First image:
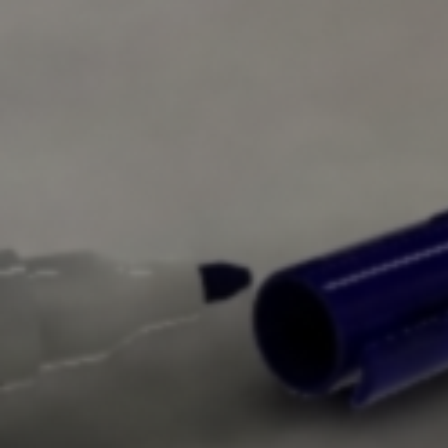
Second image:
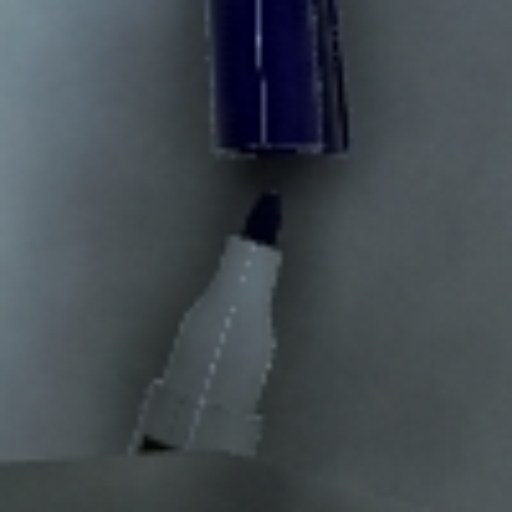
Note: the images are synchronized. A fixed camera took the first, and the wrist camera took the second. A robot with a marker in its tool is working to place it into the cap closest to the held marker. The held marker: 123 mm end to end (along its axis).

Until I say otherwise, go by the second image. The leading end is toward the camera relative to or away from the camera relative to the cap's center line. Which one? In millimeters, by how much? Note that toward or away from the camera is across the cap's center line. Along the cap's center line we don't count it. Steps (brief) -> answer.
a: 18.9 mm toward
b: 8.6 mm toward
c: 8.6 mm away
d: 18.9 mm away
The second image: leading end at (273, 190), cap at (268, 151)
The first image: leading end at (252, 275), cap at (296, 333)
Let g be the gap along the axis, d the offset away from the second image's camera, and s the offset to the right in the second image
s ≈ 0.3 mm
In the second image it looks 5.3 mm out along the axis: 1.0 g + 0.09 d = 5.3
In the first image it looks -8.0 mm across the axis (down is positive): 0.94 d + 0.34 s = -8.0
Solving: g = 6.1 mm, d = -8.6 mm
Answer: b
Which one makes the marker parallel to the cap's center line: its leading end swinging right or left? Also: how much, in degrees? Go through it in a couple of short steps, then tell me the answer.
Leading end at (273, 190)
30 mm back along its center line: (203, 411)
If it were straight, that would be at (288, 423)
The difference has a component of 83.4 px left
At about 7.75 px/mm, that's 83.4 / 7.75 = 10.8 mm
Its back end leans asin(10.8 / 30) = 21° that way, so its leading end points right
Answer: 21 deg left
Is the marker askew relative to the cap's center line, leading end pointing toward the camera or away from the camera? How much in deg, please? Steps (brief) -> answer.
If it were straight, the marker would be seen about 87° from end-on
It's seen about 84° from end-on
Its back end leans 87 - 84 = 3° toward the camera, so its leading end points away from the camera
Answer: 3 deg away
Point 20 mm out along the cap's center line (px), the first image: (172, 380)
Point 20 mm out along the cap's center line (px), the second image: (277, 295)
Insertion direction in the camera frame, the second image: [-0.04, -0.98, 0.19]
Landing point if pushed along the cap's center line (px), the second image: (270, 145)
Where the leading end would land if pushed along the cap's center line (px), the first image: (290, 262)
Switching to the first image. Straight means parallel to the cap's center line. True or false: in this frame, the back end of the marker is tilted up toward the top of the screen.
True
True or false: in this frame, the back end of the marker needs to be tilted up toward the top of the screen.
False
